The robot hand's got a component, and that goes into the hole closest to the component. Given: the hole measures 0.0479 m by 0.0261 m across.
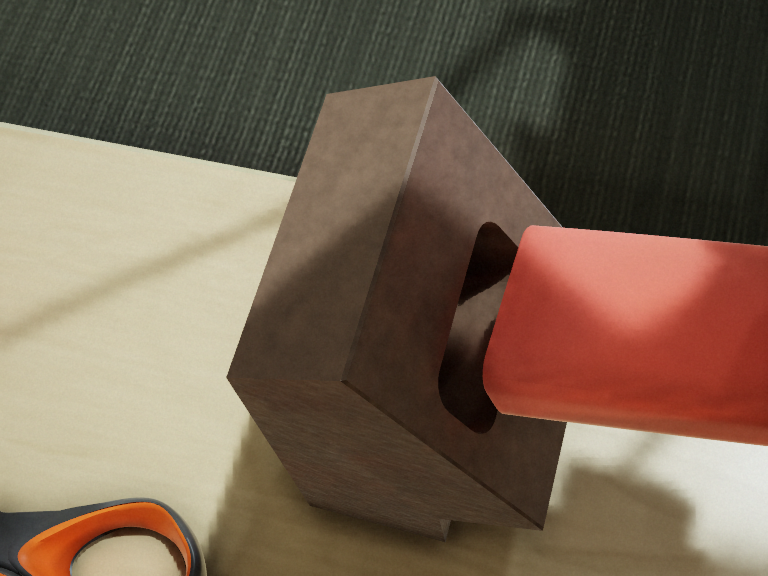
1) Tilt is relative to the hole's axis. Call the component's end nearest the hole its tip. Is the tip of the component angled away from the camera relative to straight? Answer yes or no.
no
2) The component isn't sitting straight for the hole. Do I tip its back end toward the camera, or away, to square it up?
Toward
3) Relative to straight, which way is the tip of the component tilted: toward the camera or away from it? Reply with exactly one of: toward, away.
toward
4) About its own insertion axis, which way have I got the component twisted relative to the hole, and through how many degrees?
Clockwise, through 4 degrees.
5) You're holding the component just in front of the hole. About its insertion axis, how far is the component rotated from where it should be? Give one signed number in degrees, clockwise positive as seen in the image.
+4°
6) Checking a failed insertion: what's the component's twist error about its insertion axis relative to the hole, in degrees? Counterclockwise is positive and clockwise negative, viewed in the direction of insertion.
-4°
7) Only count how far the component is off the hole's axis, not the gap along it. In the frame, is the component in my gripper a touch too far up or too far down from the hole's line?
up
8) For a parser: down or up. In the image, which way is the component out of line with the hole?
up
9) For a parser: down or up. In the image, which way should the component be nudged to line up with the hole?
down
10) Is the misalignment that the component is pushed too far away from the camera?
No
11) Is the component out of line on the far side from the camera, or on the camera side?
On the camera side, 4.6 mm.
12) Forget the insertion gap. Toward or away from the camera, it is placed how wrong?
Too much toward the camera
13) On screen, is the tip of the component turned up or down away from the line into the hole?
up
